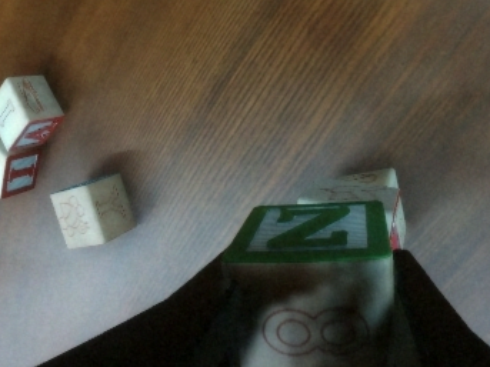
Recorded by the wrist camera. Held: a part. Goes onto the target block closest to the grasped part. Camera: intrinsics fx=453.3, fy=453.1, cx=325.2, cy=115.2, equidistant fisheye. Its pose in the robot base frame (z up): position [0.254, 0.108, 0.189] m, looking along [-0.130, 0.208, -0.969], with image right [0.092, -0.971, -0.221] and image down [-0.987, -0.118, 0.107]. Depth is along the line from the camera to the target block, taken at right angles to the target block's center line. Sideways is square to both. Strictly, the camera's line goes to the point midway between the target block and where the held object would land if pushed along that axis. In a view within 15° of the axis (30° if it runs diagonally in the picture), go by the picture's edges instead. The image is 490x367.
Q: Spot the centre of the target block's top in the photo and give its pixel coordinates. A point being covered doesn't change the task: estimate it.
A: (339, 249)
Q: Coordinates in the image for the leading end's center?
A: (322, 260)
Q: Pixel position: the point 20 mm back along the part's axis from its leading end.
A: (315, 303)
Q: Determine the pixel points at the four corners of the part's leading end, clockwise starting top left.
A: (253, 204), (382, 199), (386, 309), (268, 312)
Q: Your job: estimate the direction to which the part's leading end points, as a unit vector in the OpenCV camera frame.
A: [0.06, -0.14, 0.99]
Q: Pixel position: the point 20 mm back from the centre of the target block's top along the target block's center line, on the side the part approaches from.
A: (325, 277)
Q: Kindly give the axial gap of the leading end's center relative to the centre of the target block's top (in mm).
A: 31.6
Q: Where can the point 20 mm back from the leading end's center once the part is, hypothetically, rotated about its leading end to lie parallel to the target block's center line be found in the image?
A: (299, 299)
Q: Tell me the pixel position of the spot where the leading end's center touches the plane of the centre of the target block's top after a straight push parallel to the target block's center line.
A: (345, 218)
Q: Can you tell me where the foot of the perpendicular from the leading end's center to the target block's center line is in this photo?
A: (315, 296)
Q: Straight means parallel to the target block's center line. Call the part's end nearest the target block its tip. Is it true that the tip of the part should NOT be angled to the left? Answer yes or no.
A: yes
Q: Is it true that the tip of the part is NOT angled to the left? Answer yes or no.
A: no
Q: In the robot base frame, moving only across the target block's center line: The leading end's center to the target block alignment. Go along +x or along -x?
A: -x
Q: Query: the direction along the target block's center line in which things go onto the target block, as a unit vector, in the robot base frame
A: [0.00, 0.00, -1.00]
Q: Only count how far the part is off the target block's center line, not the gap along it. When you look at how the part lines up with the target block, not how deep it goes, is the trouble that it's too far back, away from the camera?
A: No
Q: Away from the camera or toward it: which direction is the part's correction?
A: Away from the camera.
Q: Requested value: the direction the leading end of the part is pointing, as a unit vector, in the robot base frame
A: [0.02, 0.16, -0.99]
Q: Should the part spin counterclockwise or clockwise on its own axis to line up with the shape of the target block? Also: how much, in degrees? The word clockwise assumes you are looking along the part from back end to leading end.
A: 9 deg clockwise
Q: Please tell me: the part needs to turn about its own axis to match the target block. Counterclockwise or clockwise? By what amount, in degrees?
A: 9 deg clockwise
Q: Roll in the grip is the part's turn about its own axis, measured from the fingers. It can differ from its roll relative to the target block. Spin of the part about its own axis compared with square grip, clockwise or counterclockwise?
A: Counterclockwise
